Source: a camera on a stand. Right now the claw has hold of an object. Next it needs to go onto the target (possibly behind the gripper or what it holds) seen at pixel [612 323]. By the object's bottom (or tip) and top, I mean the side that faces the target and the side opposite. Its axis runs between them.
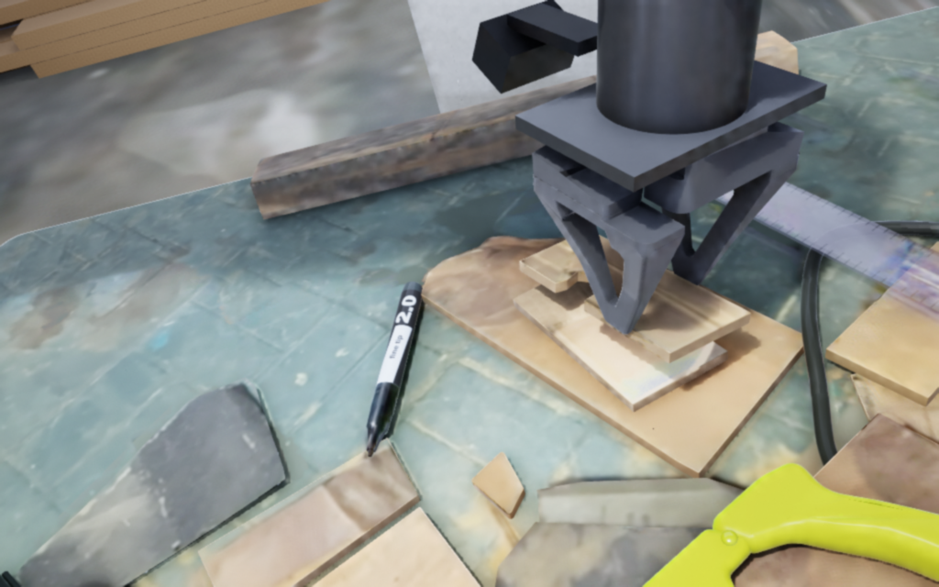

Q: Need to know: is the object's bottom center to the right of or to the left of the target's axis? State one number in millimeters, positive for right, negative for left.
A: 8

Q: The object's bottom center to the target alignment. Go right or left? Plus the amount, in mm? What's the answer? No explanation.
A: 8 mm left

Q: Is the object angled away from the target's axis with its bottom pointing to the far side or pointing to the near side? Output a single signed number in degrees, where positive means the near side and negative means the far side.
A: 11

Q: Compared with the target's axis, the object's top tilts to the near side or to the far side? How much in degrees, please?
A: 11° to the far side
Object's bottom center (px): (625, 295)
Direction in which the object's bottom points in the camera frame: [0.13, 0.82, 0.56]
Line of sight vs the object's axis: 55°
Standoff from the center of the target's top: 20 mm
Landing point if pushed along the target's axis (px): (629, 322)
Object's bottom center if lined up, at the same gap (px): (608, 295)
